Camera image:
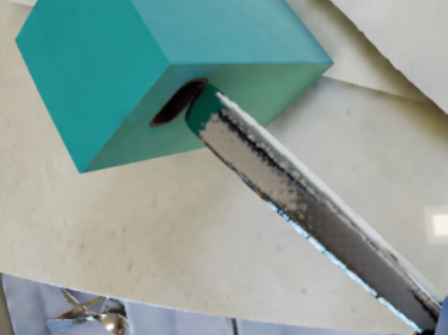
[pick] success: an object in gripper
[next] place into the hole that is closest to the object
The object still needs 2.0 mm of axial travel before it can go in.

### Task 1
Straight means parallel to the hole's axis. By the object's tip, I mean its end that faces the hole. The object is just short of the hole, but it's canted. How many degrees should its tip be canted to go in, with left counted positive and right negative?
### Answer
-11°
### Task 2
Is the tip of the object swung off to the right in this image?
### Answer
No.
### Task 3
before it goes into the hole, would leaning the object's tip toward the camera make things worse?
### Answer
no
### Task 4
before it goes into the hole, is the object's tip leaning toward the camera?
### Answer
no
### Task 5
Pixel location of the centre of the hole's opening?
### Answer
(178, 102)
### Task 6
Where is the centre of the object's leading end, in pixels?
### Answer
(194, 100)
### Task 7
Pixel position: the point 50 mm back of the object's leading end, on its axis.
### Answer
(319, 215)
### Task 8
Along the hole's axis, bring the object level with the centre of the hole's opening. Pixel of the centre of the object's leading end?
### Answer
(190, 94)
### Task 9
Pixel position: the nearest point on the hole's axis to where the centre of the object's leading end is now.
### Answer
(181, 108)
